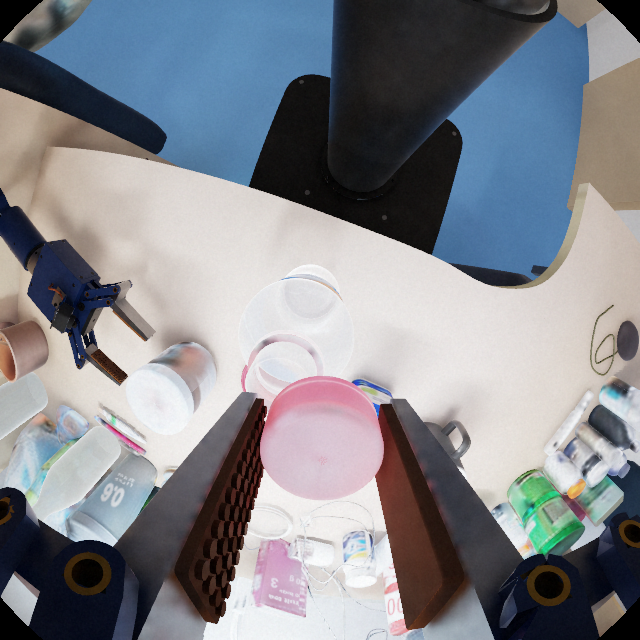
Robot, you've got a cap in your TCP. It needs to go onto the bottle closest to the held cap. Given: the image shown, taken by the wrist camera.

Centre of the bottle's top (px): [279, 388]
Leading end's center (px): [322, 425]
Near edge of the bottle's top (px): [284, 355]
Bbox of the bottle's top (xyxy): [245, 354, 315, 417]
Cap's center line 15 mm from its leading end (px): [321, 456]
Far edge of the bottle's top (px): [275, 417]
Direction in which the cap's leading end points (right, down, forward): [0.01, -0.16, 0.99]
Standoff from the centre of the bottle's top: 23.8 mm
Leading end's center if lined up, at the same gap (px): [268, 424]
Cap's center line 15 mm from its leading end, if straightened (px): [321, 459]
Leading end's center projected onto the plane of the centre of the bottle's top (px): [322, 388]

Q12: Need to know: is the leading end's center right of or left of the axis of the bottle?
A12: Right

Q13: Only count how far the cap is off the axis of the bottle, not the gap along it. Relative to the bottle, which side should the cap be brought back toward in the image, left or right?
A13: Left
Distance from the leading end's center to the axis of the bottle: 15.6 mm
